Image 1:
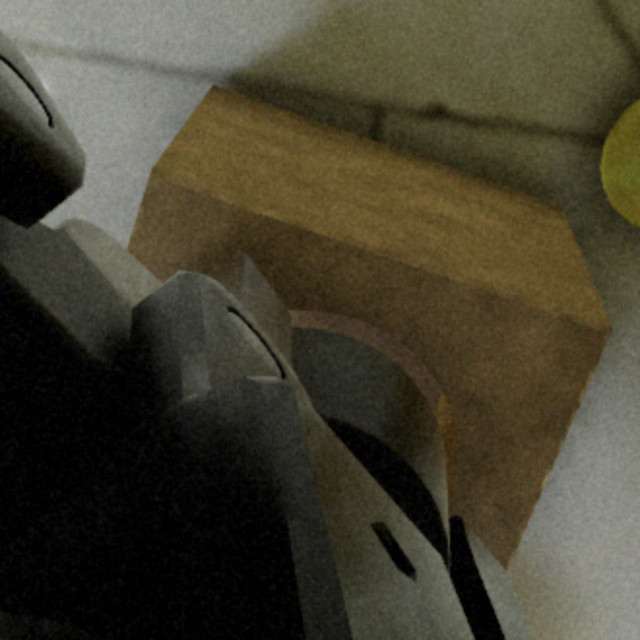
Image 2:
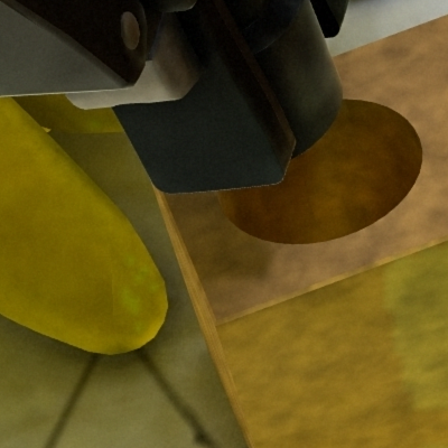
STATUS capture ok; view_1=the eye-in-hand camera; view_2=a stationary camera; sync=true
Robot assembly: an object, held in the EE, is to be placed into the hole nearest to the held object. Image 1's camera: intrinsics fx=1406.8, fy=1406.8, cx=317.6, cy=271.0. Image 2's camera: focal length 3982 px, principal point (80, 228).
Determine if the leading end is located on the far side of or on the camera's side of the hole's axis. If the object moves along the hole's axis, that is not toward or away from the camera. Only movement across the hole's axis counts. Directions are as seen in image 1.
camera's side

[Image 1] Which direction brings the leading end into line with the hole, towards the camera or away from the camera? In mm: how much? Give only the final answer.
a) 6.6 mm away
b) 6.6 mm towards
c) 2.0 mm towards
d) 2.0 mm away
a

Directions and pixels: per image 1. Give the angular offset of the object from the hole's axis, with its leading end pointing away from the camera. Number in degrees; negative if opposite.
4

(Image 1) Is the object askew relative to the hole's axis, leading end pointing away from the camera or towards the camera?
away
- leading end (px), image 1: (300, 463)
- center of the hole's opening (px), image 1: (305, 453)
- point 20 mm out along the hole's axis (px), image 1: (291, 545)
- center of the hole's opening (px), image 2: (319, 170)
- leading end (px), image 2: (258, 112)
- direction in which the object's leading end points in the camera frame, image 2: [0.32, 0.68, 0.66]
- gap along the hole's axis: 16.2 mm
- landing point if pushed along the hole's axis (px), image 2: (282, 191)
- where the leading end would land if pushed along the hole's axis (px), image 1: (310, 396)

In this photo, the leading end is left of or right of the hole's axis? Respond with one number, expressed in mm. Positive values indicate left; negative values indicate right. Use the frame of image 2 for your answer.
6.3
